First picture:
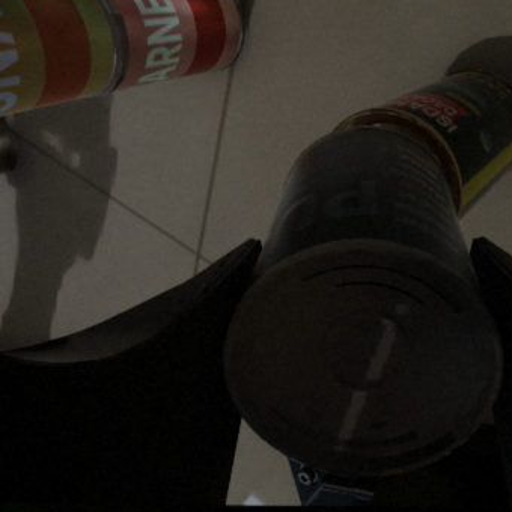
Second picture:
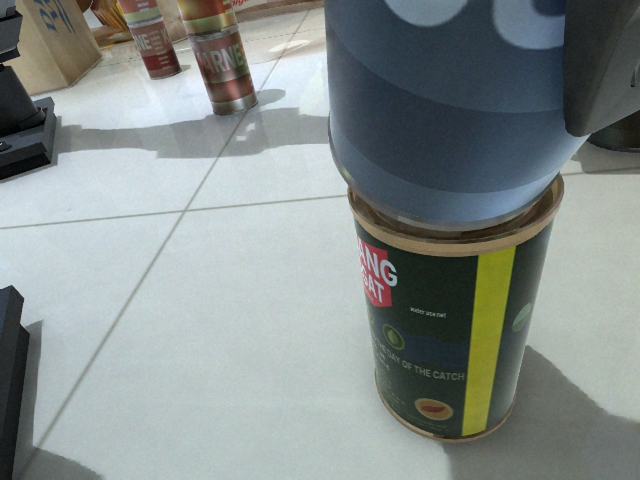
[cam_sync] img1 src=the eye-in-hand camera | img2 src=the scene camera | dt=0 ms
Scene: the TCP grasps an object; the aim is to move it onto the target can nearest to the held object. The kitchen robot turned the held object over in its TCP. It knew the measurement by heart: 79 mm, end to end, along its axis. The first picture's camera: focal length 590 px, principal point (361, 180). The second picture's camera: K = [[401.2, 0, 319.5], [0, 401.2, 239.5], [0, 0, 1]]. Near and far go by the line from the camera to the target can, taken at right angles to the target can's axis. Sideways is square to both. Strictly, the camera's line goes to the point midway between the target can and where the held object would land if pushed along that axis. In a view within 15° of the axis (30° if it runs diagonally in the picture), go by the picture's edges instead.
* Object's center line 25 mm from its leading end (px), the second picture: (471, 37)
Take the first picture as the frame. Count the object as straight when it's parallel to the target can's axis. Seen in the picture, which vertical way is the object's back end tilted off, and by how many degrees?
Down, 18°
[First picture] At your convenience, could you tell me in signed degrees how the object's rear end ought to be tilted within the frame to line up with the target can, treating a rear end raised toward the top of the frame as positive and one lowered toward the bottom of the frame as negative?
+18°
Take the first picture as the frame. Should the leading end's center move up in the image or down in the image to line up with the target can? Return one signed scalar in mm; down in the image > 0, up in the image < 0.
-2
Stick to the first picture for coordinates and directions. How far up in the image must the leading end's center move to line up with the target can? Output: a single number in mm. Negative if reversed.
2
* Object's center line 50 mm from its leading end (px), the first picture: (363, 290)
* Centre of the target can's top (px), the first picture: (385, 186)
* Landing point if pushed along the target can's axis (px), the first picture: (386, 193)
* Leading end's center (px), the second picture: (441, 130)
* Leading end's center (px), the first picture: (366, 207)
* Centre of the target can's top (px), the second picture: (447, 178)
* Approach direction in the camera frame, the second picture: [0.17, 0.78, 0.61]
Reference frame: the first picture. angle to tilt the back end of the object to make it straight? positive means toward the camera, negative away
-22°
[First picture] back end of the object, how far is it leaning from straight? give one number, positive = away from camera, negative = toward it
-22°
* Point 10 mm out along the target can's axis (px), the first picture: (371, 195)
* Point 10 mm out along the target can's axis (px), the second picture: (448, 142)
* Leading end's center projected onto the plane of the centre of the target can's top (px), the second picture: (440, 181)
